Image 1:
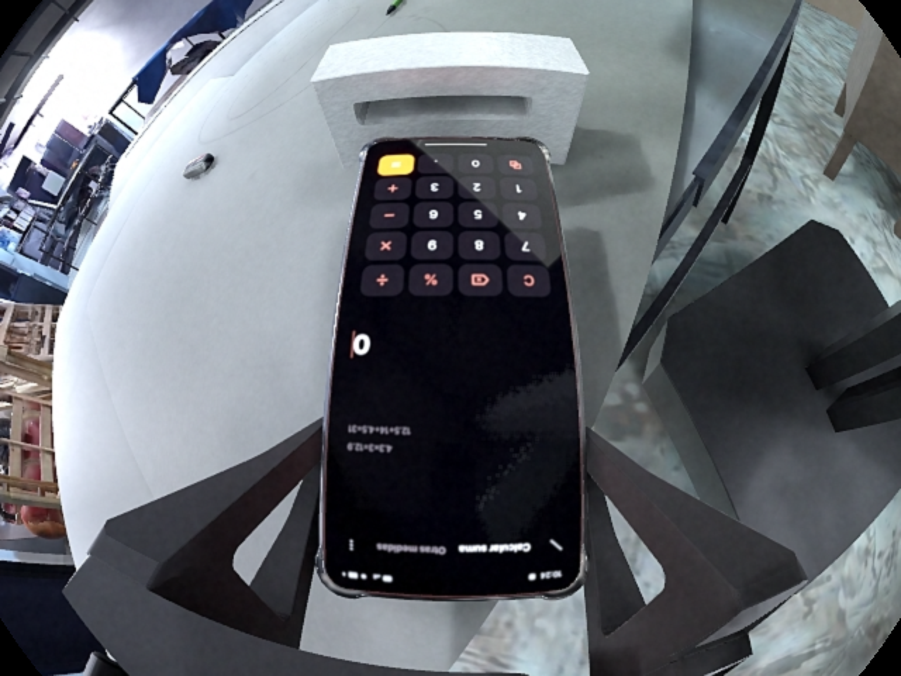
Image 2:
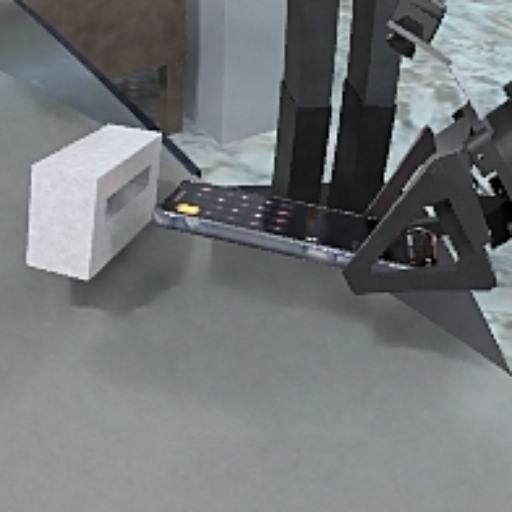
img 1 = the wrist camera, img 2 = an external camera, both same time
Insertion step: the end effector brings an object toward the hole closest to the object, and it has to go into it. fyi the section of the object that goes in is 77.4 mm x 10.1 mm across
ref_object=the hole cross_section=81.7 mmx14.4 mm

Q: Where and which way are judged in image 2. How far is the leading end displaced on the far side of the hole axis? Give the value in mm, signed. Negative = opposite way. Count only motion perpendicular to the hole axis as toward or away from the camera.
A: 6
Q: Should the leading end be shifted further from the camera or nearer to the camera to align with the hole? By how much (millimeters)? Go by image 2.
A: 6 mm nearer
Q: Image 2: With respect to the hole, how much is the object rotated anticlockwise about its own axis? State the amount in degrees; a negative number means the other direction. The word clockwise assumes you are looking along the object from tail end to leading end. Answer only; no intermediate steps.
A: -1.4
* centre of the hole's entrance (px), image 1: [442, 108]
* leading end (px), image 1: [454, 140]
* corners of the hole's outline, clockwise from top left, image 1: [352, 103], [533, 97], [530, 121], [358, 126]
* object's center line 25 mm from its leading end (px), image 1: [454, 182]
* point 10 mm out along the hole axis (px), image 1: [442, 120]
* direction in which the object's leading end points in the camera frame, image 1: [0.01, -0.95, 0.33]
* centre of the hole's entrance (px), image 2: [129, 191]
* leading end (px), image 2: [167, 199]
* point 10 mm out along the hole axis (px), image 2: [145, 194]
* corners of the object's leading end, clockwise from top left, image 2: [151, 206], [182, 178], [181, 193], [149, 222]
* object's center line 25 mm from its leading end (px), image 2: [207, 207]
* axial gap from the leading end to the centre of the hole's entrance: 23 mm
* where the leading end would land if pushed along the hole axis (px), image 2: [132, 192]
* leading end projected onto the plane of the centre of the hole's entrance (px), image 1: [454, 110]
